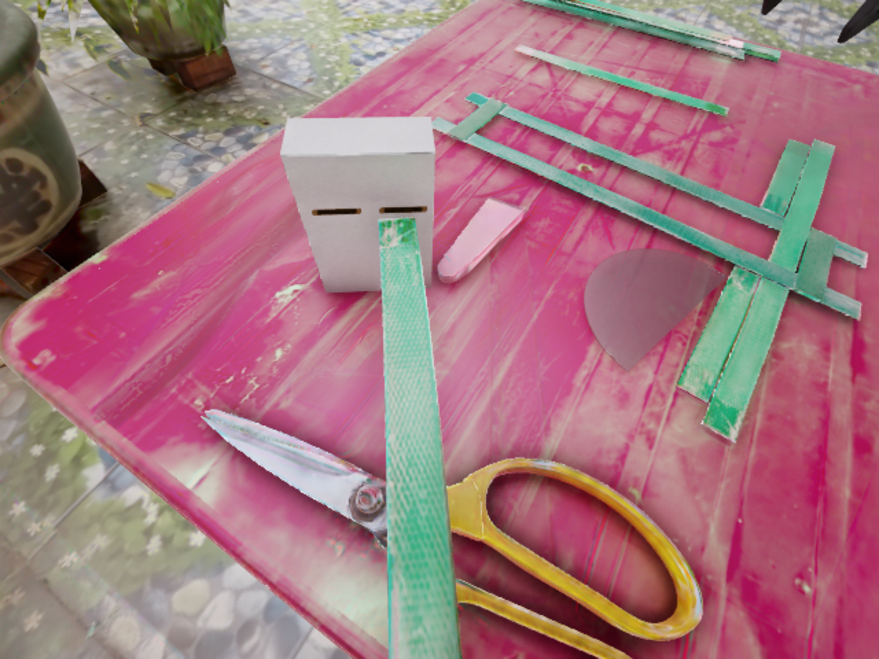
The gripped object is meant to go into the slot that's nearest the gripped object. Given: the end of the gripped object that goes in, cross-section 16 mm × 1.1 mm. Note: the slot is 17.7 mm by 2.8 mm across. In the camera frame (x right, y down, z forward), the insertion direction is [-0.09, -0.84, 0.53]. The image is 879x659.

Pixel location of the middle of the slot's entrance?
(403, 209)
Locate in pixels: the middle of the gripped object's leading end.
(396, 219)
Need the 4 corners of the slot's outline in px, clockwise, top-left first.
(383, 208), (423, 206), (423, 211), (383, 212)
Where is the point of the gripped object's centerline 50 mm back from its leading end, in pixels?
(401, 312)
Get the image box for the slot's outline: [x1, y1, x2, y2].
[383, 206, 423, 212]
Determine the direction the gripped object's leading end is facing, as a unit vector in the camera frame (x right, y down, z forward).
[-0.09, -0.81, 0.59]
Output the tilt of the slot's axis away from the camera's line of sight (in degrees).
40.9°
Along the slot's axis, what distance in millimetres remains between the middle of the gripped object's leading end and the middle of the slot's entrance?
12.5 mm
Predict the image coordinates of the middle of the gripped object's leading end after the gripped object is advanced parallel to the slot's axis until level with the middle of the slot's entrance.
(396, 199)
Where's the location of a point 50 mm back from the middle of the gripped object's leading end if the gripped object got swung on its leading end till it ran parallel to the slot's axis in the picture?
(400, 317)
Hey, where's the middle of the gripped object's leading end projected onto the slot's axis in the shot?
(404, 229)
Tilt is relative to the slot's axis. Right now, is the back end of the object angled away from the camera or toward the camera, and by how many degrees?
Toward the camera, 3.7 degrees
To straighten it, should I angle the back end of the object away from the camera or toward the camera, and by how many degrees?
Away from the camera, 3.7 degrees
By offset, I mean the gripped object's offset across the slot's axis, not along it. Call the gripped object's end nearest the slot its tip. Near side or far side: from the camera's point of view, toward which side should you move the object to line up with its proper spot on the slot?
Far side
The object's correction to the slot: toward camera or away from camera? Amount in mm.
Away from camera, 5.9 mm.
